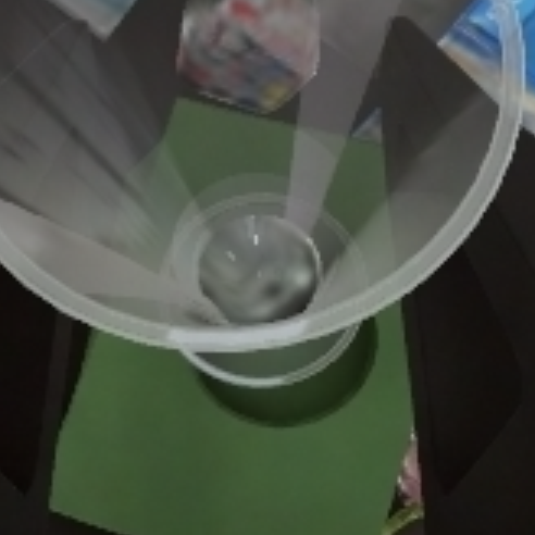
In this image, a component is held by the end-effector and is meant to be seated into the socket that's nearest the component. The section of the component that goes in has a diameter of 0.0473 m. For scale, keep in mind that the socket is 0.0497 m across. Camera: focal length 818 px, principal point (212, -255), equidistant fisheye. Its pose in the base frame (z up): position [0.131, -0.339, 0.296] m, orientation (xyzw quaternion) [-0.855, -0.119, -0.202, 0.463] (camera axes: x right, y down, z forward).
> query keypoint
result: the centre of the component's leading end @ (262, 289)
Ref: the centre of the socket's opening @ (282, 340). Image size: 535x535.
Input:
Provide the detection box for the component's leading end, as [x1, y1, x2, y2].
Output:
[158, 194, 367, 387]
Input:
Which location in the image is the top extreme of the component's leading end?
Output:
(260, 194)
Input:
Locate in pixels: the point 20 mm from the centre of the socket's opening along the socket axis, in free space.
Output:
(283, 340)
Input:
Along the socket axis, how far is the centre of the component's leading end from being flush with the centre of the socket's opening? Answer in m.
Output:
Unclear from nearly end-on: roughly 0.0250 to 0.0490 m. A side view would help.
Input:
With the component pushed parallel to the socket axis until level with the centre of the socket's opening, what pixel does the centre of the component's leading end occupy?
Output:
(262, 297)
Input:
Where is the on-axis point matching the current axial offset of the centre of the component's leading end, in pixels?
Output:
(285, 339)
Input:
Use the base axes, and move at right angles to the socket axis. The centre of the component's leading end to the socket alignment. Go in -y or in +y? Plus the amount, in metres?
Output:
-y, 0.0120 m
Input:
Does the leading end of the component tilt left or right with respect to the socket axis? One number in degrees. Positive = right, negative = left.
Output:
+1
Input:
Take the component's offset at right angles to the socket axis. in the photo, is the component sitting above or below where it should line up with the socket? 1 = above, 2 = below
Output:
1
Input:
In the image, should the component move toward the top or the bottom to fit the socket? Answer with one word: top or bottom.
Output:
bottom
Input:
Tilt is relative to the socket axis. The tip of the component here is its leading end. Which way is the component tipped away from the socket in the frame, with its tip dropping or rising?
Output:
dropping
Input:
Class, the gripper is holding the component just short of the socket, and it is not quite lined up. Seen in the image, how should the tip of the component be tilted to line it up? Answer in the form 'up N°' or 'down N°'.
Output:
up 4°
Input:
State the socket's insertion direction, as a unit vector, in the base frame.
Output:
[0.49, 0.26, -0.83]
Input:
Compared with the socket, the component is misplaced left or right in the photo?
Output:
Left
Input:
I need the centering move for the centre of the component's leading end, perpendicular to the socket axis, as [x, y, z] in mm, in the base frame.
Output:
[5.9, -12.0, -0.4]
